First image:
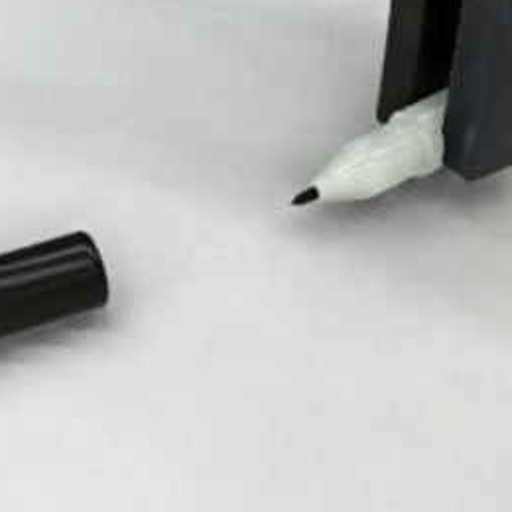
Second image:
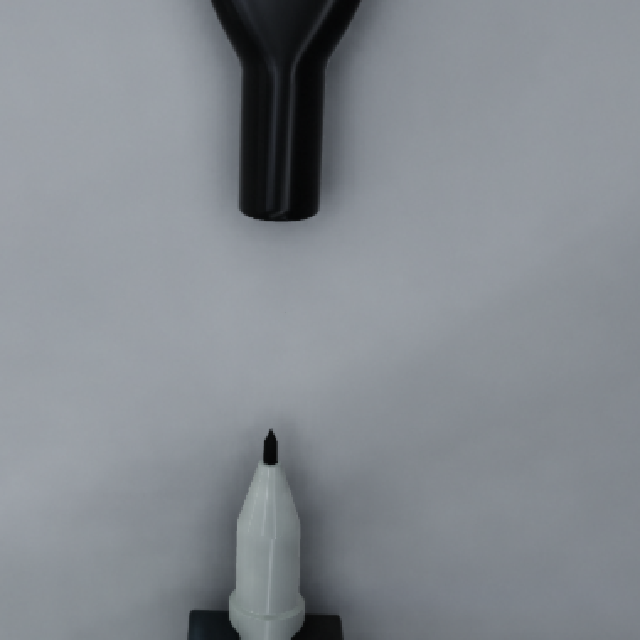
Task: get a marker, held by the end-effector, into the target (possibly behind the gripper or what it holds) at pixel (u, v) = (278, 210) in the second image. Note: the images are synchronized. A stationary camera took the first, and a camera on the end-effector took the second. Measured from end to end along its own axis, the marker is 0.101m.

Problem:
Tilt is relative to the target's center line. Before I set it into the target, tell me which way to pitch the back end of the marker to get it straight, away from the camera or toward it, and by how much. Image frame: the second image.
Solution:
Away from the camera by 7°

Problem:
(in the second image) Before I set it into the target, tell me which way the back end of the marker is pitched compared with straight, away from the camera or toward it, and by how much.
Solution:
Toward the camera by 7°
